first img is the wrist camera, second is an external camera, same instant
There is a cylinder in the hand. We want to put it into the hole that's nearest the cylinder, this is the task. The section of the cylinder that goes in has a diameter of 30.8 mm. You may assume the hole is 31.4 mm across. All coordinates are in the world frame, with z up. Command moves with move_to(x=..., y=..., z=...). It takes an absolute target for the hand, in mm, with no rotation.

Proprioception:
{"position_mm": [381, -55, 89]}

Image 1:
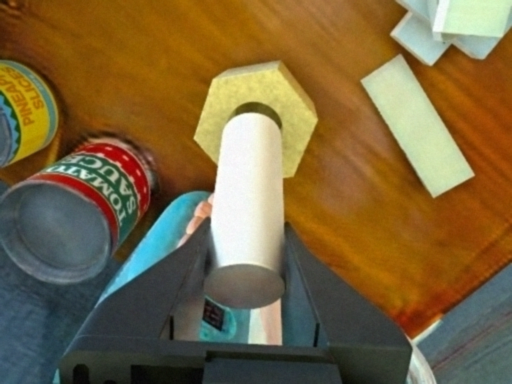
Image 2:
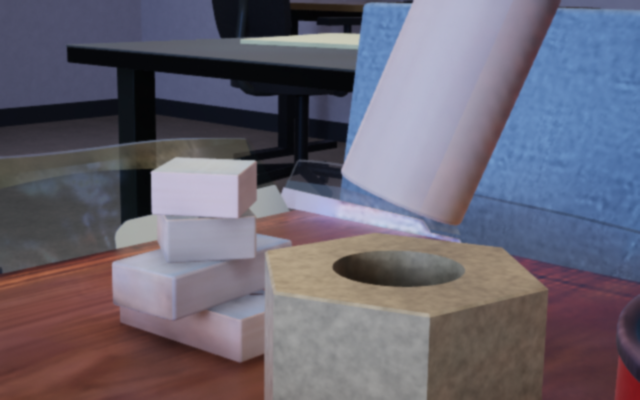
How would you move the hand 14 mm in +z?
move_to(x=381, y=-55, z=103)
